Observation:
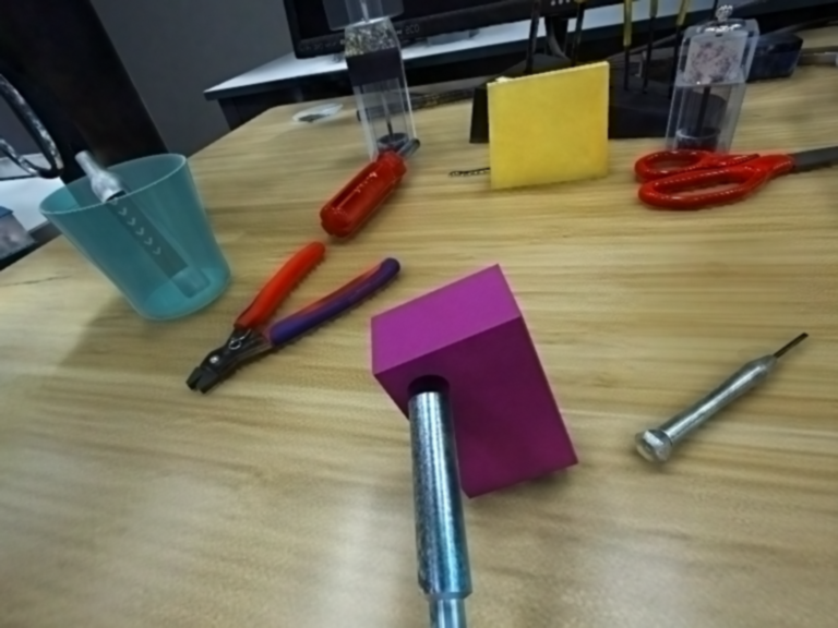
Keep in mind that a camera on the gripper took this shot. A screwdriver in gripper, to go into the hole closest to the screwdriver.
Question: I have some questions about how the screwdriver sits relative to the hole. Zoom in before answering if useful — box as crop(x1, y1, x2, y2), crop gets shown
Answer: crop(290, 300, 560, 570)
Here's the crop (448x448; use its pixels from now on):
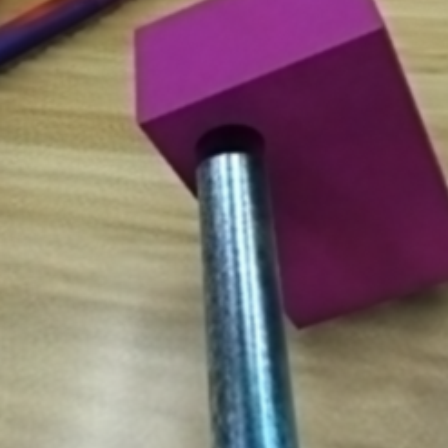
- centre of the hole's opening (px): (230, 149)
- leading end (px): (231, 166)
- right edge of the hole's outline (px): (265, 143)
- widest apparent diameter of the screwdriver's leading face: 70 px
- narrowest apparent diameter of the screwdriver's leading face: 30 px
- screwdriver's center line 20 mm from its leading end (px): (243, 306)
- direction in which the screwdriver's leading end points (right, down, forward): [-0.06, -0.80, 0.59]
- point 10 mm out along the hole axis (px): (238, 201)
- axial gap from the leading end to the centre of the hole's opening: 5.2 mm
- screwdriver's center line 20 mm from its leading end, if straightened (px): (250, 288)
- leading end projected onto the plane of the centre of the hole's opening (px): (227, 140)

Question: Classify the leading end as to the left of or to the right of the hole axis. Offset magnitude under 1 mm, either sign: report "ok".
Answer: ok

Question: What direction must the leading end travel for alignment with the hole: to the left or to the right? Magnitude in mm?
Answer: 0.2 mm right

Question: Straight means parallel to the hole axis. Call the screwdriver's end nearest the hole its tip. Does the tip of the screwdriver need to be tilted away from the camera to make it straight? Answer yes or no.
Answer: yes

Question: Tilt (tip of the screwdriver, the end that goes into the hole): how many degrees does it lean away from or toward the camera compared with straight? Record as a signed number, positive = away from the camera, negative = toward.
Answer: -15°

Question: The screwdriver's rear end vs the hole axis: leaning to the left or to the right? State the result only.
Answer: left

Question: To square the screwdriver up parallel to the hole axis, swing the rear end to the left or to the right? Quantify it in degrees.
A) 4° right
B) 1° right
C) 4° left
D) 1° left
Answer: A

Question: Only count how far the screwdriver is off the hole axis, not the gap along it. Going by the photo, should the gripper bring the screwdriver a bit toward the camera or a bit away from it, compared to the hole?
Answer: A bit away from the camera, 2.1 mm.

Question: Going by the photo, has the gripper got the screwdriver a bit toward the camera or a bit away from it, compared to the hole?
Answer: A bit toward the camera, 2.1 mm.
